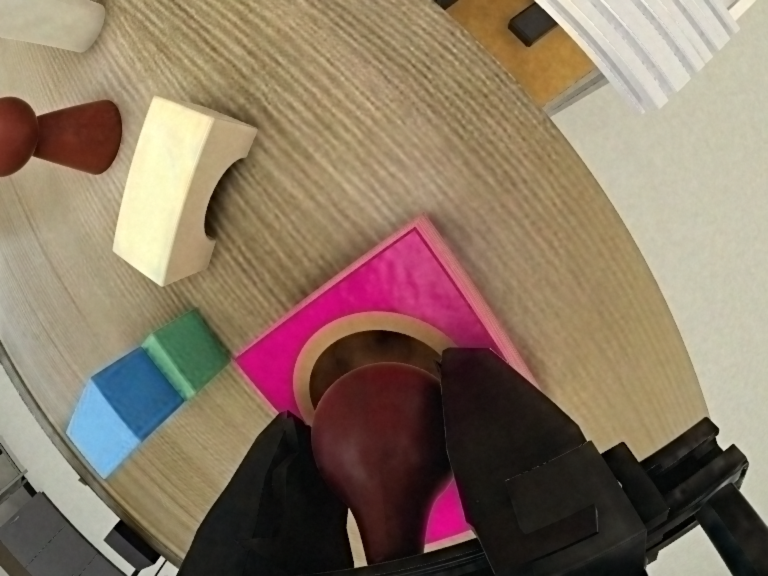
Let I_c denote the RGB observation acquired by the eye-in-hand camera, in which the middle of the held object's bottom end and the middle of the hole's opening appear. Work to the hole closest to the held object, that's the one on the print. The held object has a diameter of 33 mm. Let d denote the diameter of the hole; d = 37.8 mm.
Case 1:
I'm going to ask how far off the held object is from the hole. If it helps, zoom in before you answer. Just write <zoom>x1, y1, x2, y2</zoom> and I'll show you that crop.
<zoom>150, 146, 580, 576</zoom>
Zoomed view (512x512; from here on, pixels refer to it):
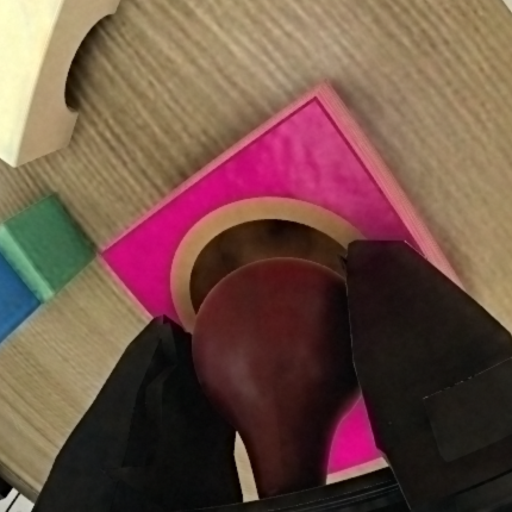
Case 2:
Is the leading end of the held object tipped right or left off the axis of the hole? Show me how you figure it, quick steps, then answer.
Leading end at (281, 313)
30 mm back along its center line: (289, 446)
If it were straight, that would be at (251, 429)
The difference has a component of 41.7 px right
At about 6.96 px/mm, that's 41.7 / 6.96 = 6.0 mm
Its rear end leans asin(6.0 / 30) = 12° that way, so its leading end points left
So: Left
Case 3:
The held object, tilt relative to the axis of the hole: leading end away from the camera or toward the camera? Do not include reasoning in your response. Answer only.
Toward
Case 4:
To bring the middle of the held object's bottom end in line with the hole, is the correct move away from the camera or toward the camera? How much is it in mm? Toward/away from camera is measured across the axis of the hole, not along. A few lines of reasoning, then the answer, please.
Leading end at (281, 313), hole at (276, 302)
Gap along the axis ≈ 4.2 mm
Pushed straight in, it lands at (284, 301)
Its miss has a component of 3.2 px toward the camera
Scale that way ≈ 3.93 px/mm
Offset = 3.2 / 3.93 = 0.8 mm
So: Away, 0.8 mm
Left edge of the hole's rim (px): (190, 278)
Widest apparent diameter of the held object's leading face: 149 px
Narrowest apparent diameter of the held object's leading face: 107 px
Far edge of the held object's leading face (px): (267, 360)
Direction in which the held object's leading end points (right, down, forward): [-0.03, -0.41, 0.91]
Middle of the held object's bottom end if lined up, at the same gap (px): (273, 314)
